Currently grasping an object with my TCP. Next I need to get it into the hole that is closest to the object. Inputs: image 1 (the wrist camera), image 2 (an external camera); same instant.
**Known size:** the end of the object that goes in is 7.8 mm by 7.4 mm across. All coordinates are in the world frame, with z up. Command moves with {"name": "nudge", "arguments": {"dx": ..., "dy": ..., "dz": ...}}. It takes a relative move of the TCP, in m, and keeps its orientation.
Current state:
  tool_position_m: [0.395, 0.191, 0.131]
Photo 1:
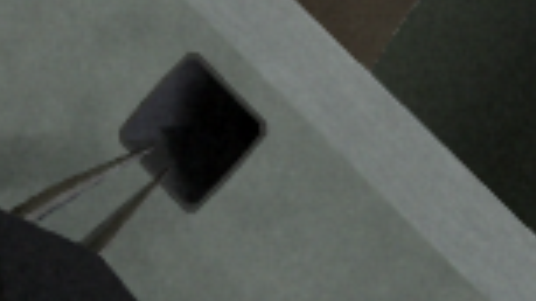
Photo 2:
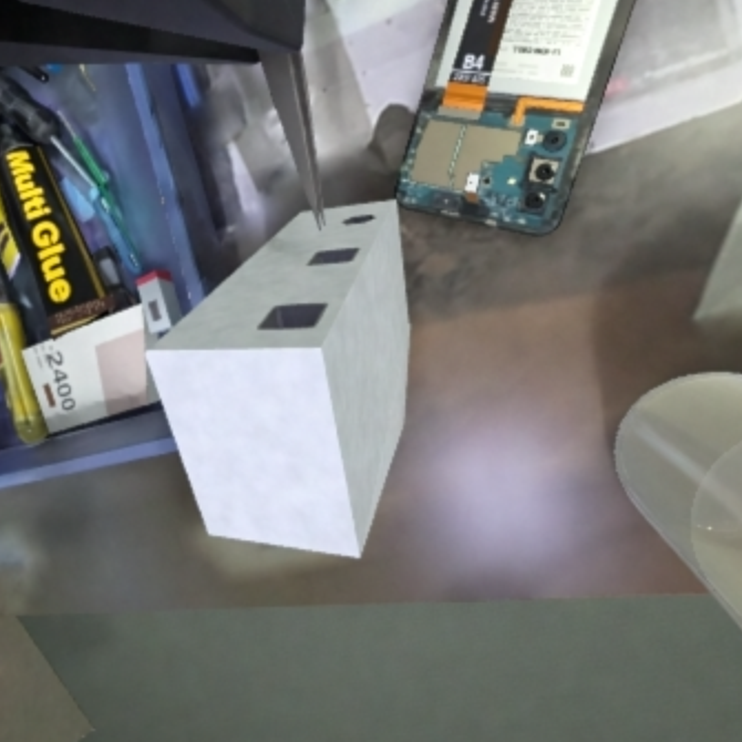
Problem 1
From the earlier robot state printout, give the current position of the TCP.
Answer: [0.395, 0.191, 0.131]
